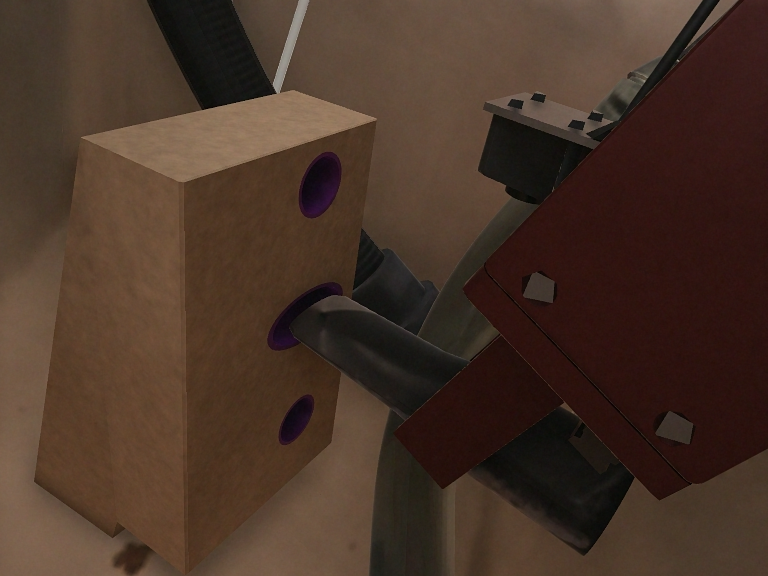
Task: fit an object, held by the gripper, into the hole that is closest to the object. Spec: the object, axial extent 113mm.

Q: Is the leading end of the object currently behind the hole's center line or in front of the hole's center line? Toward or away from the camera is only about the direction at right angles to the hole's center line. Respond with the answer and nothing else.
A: in front

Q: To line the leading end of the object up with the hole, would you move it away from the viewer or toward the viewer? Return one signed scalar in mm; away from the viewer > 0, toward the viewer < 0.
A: 1.9

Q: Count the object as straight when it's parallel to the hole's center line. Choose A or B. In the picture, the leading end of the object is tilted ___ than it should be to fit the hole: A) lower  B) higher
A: B

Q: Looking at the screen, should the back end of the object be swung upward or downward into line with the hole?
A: upward

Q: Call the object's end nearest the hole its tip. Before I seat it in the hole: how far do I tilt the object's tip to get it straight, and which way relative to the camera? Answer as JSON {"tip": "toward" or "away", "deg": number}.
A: {"tip": "away", "deg": 4.6}

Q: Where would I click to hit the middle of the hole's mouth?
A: [307, 315]

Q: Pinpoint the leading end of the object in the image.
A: [314, 311]

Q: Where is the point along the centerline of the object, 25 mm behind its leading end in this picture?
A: [371, 348]

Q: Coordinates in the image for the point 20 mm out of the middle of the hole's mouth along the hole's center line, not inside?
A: [353, 338]

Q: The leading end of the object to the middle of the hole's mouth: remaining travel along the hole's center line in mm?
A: 2.7 mm

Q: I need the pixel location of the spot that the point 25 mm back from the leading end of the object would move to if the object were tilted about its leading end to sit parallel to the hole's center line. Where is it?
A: [373, 341]

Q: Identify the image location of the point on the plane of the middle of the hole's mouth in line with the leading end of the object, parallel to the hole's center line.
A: [308, 308]

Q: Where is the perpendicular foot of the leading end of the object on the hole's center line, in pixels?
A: [313, 318]
